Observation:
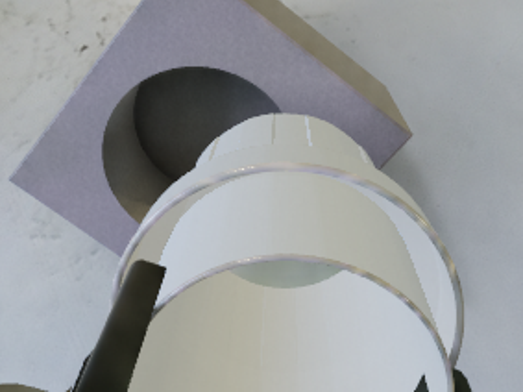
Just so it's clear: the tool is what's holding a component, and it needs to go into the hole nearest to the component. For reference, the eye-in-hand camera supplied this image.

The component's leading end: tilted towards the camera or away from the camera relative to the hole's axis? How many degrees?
away, 1°

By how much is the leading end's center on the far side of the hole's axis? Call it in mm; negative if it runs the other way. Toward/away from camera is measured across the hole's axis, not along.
-10.6

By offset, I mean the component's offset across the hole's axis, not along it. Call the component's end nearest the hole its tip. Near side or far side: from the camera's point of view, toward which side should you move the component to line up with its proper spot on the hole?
Far side

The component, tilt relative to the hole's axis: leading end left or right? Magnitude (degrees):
left, 1°

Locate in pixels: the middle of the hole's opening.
(199, 160)

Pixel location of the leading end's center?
(284, 202)

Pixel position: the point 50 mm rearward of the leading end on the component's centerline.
(285, 335)

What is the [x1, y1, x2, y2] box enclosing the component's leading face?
[188, 111, 381, 286]

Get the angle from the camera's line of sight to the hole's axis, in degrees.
29°

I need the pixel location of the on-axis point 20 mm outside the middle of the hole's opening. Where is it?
(188, 188)

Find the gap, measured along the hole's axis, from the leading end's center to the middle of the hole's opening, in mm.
33.9 mm

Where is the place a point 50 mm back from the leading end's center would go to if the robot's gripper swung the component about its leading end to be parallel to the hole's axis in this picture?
(281, 340)

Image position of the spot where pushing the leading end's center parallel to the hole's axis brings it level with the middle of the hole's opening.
(285, 151)

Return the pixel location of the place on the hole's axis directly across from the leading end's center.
(179, 213)
